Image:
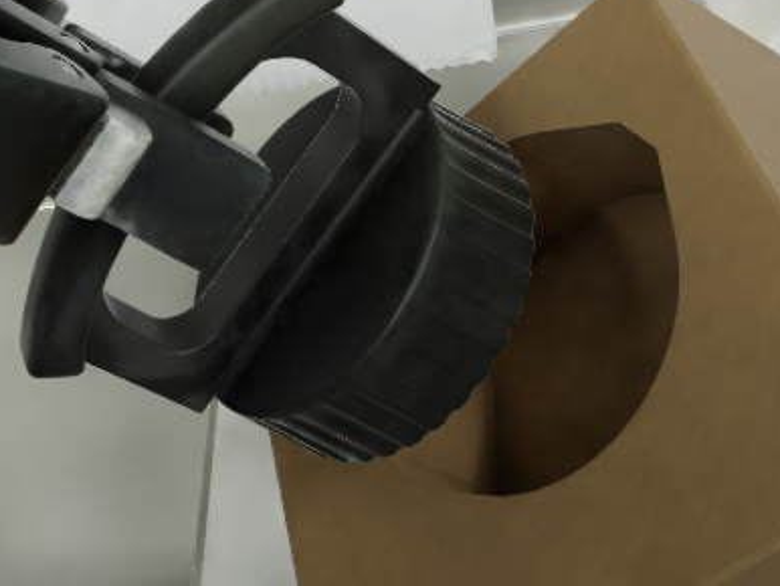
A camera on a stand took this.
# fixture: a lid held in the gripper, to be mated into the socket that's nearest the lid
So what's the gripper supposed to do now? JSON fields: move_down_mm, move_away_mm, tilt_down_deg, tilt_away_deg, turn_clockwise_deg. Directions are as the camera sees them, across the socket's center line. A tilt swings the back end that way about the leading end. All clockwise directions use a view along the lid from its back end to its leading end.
{"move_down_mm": -6.4, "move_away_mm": -7.0, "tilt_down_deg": 3, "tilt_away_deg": -3, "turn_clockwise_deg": 0}
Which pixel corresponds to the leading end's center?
(392, 285)
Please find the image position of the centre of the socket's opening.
(513, 305)
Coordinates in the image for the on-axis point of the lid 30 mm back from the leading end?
(270, 218)
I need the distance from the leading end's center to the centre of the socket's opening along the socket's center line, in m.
0.0219 m
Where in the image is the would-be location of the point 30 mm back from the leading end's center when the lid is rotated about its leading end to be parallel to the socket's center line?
(269, 228)
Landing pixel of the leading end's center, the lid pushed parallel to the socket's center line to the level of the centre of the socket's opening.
(476, 324)
